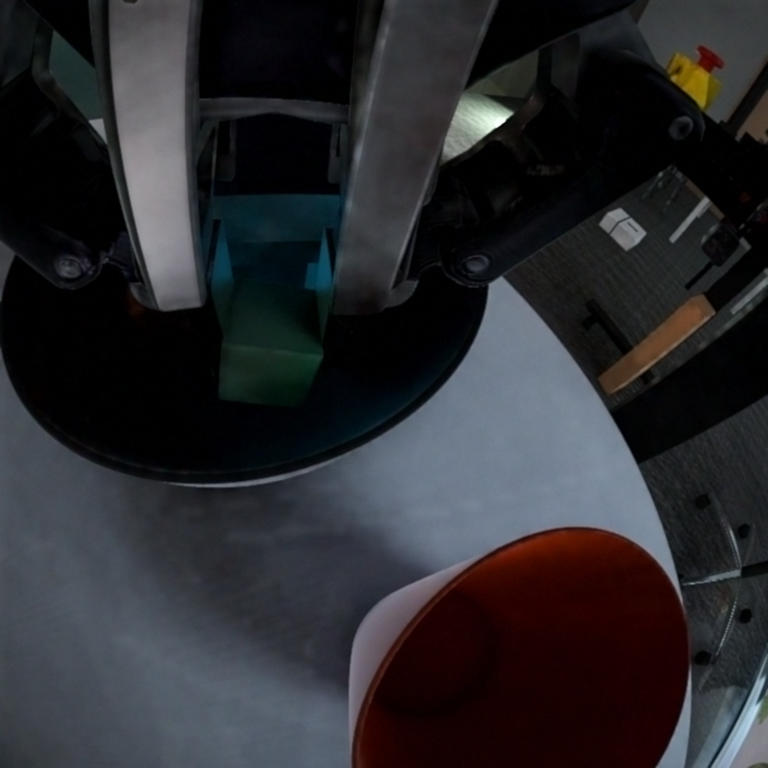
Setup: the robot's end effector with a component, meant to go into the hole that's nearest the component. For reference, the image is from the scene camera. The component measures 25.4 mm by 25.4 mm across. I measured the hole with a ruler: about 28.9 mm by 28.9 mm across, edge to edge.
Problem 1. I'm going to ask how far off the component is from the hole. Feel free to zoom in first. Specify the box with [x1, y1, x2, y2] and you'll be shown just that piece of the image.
[150, 210, 370, 430]
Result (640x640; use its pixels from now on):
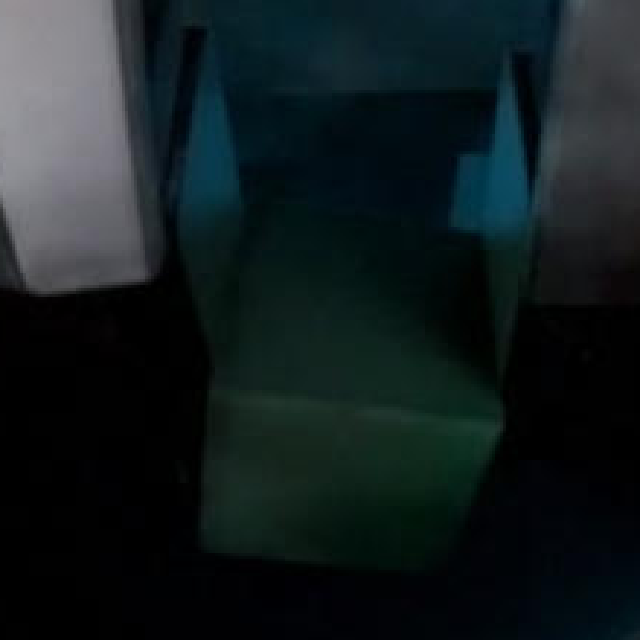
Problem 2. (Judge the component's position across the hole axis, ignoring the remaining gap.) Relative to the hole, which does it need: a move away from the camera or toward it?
toward
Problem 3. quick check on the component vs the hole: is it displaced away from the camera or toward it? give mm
away from the camera, 2 mm
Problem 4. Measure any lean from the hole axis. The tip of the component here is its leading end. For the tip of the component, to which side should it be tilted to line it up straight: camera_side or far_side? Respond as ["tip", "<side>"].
["tip", "camera_side"]
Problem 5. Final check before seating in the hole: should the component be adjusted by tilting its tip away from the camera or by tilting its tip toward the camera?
It should be adjusted by tilting its tip 7° toward the camera.
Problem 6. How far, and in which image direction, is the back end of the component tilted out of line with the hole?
7° to the left
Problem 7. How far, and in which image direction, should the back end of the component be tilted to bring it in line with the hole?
7° to the right
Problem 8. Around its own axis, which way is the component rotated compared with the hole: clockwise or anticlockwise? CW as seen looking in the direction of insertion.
clockwise
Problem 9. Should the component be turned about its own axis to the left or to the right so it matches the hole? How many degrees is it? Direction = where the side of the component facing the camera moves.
left, 8 deg
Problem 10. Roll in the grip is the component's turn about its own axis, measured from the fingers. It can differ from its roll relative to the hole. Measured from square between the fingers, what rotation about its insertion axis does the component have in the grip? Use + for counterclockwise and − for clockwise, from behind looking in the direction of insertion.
-10°
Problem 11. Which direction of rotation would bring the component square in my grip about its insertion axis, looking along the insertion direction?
Counterclockwise
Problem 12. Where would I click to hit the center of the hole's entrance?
(345, 255)
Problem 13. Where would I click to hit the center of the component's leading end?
(351, 297)
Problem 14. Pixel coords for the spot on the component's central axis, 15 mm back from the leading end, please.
(342, 408)
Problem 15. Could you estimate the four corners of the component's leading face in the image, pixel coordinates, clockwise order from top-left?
(245, 188), (498, 229), (441, 388), (223, 360)
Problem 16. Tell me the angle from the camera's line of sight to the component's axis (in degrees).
46 deg
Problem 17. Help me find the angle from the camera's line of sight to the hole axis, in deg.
49 deg
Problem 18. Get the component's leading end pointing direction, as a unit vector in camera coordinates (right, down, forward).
[-0.13, -0.83, 0.54]
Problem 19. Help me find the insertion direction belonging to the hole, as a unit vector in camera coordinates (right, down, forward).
[-0.24, -0.88, 0.41]
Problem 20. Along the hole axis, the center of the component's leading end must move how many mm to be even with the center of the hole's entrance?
5 mm
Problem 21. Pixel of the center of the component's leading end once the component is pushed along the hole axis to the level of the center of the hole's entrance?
(348, 264)
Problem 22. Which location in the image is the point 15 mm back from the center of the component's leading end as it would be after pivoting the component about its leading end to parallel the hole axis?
(363, 417)
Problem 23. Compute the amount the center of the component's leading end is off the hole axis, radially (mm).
2 mm
